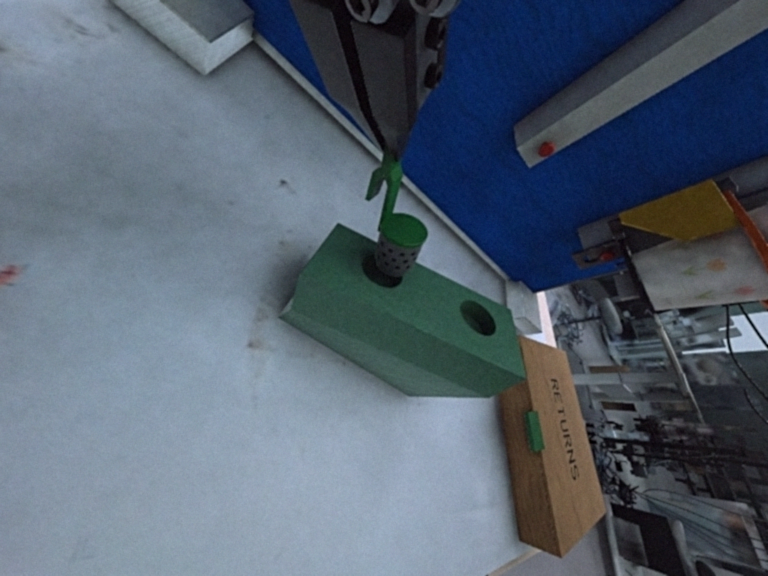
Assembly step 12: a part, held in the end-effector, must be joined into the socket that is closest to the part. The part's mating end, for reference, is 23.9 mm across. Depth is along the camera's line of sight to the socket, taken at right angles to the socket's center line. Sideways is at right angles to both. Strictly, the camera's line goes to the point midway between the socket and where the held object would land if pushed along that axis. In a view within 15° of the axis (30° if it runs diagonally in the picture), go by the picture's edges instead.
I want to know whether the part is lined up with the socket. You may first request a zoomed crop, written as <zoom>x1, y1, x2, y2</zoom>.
<zoom>310, 90, 550, 330</zoom>
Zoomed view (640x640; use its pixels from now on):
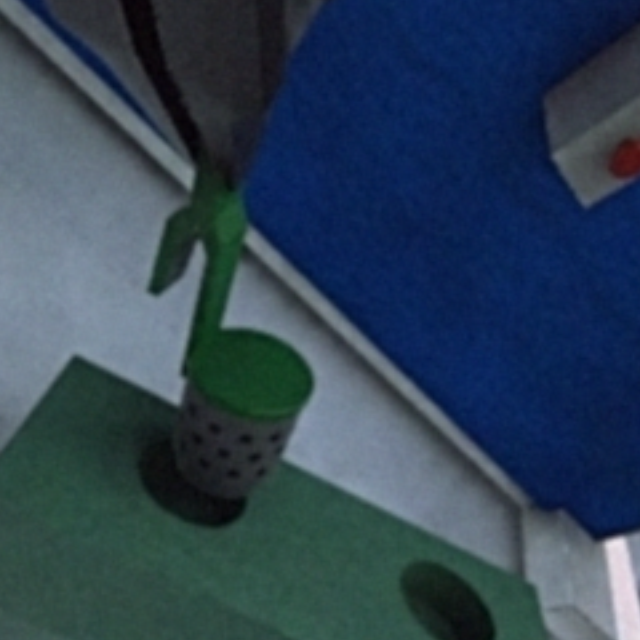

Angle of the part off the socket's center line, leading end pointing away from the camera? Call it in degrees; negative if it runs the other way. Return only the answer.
9.6

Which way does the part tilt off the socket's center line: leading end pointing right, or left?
Right

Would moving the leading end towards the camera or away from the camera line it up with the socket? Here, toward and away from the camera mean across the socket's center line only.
Towards

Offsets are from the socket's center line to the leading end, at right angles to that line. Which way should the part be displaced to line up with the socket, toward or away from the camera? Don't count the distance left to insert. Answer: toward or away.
toward
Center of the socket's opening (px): (193,481)
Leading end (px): (220,463)
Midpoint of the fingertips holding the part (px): (229,181)
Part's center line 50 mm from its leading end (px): (287,260)
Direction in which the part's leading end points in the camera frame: [-0.19, 0.60, 0.78]
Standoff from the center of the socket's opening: 2.7 mm
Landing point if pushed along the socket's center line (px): (215,472)
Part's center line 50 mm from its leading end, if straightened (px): (341,264)
